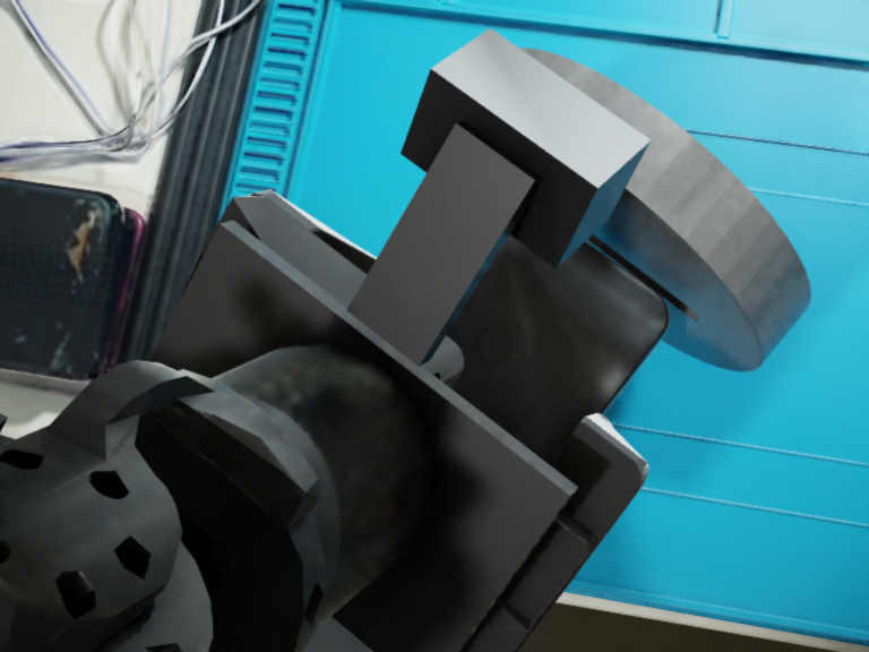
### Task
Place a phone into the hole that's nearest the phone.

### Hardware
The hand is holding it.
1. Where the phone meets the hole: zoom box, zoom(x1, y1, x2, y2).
zoom(390, 50, 840, 500)
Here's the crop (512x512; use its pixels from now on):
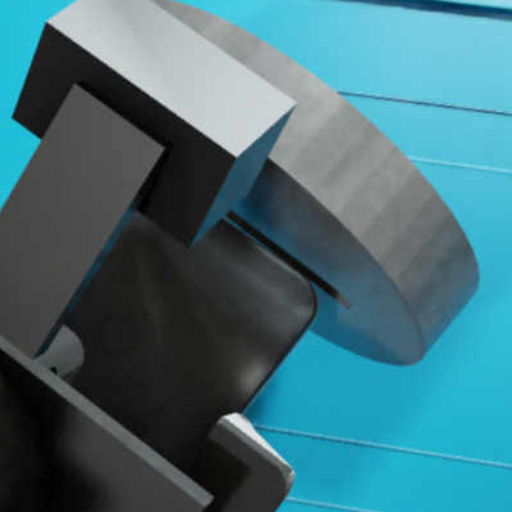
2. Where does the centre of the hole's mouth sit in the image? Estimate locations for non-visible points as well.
(238, 220)
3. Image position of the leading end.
(216, 214)
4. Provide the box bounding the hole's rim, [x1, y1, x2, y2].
[130, 133, 351, 309]
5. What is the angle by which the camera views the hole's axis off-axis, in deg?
76°
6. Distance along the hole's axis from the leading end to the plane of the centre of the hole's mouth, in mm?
5 mm
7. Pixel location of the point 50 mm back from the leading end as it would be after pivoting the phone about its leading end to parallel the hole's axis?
(95, 356)
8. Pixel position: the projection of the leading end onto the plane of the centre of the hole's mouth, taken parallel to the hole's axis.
(229, 199)
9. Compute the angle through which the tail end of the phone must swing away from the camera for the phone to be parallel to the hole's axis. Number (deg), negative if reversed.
-1
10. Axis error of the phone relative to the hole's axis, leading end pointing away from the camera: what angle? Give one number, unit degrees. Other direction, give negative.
-1
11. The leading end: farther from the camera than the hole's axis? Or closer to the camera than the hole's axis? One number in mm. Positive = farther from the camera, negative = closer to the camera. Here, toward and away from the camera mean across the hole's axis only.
-11
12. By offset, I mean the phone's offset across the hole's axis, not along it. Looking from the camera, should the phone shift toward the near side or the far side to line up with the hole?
Far side
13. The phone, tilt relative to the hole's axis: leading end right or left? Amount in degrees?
Left, 2°
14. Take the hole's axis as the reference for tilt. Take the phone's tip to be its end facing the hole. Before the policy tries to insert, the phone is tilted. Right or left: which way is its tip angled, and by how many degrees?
Left, 2 degrees
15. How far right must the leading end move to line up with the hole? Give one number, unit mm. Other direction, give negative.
6
